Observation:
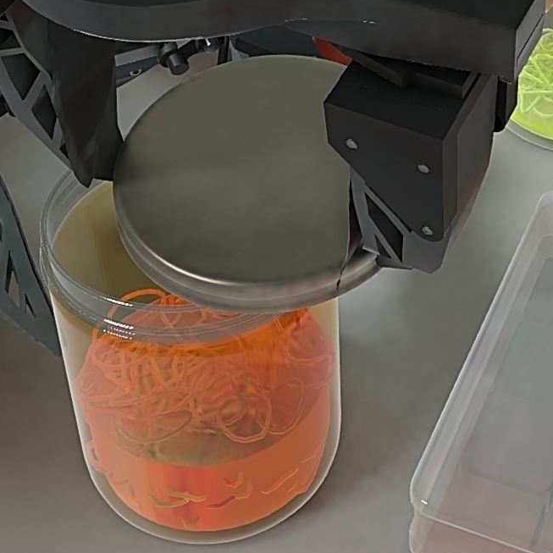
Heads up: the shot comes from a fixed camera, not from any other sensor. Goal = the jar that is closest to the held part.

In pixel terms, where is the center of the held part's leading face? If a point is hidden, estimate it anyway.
(270, 184)

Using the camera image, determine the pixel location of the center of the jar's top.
(187, 204)

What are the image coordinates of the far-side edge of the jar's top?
(183, 117)

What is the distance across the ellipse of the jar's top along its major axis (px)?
293

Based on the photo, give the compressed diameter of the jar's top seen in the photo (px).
188

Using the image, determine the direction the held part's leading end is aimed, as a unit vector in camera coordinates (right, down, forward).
[0.07, 0.70, 0.71]

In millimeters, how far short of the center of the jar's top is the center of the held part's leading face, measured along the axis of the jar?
12 mm

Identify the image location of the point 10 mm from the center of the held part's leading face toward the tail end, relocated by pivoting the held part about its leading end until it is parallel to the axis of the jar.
(268, 155)

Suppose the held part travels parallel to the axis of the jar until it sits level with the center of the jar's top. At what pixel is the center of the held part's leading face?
(272, 218)

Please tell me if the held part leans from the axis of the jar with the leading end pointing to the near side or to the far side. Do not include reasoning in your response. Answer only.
Far side

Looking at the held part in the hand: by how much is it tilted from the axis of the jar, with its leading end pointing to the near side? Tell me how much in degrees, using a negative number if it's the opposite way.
-10

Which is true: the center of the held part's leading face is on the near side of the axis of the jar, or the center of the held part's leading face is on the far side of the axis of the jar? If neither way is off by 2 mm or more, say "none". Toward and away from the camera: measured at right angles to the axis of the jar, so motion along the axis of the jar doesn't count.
Near side

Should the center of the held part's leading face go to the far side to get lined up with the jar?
Yes

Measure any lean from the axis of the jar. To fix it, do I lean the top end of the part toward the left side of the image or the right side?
Right side

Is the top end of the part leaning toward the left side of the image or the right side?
Left side
